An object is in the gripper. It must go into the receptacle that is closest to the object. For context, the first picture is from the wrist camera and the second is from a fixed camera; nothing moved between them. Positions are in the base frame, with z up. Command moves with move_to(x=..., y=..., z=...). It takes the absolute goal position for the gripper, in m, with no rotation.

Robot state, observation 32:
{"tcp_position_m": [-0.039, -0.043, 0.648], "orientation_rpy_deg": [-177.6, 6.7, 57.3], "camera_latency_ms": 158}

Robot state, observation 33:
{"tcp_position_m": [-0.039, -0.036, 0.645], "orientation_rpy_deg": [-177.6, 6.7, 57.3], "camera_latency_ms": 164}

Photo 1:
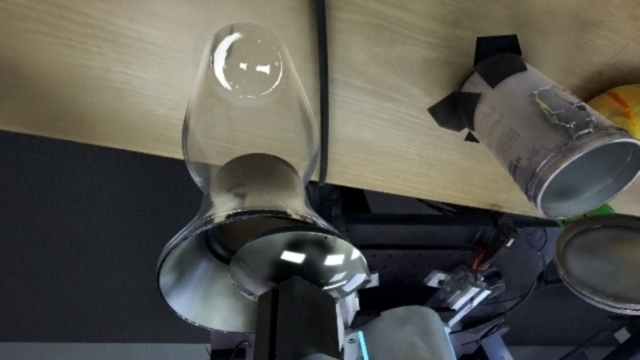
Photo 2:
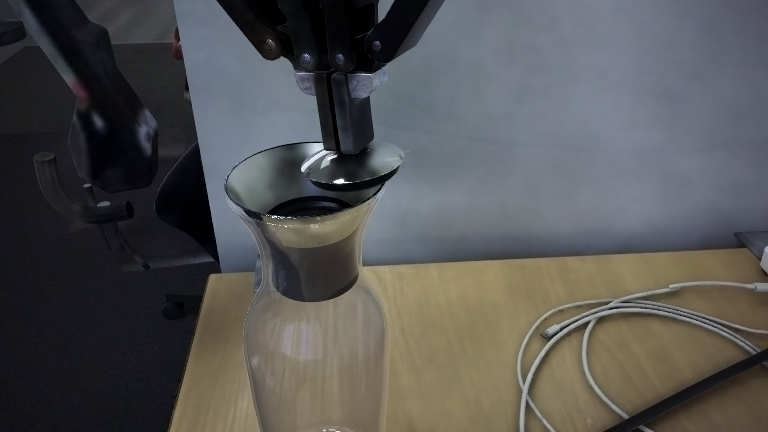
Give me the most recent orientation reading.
[-177.6, 6.7, 57.3]

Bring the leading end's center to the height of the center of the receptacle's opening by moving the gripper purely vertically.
move_to(x=-0.039, y=-0.036, z=0.640)
